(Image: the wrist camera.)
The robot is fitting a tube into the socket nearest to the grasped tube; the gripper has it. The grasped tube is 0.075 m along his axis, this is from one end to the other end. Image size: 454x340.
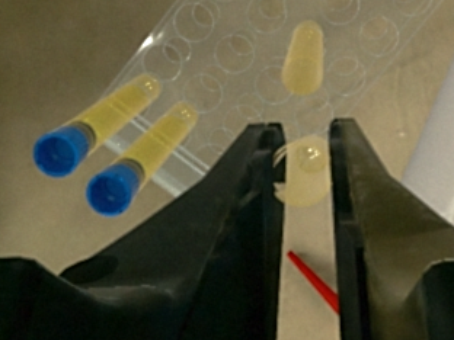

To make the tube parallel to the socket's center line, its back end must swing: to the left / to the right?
right
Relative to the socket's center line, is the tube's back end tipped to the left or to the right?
left
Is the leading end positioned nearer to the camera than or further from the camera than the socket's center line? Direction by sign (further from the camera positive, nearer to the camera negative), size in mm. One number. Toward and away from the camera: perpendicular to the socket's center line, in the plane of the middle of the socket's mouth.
-2
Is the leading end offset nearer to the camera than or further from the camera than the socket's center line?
nearer
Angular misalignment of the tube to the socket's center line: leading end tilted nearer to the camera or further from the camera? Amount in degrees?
16° further
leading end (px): (312, 154)
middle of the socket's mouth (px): (313, 115)
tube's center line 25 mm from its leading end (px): (309, 159)
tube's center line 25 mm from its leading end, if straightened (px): (310, 186)
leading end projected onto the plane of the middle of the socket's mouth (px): (315, 109)
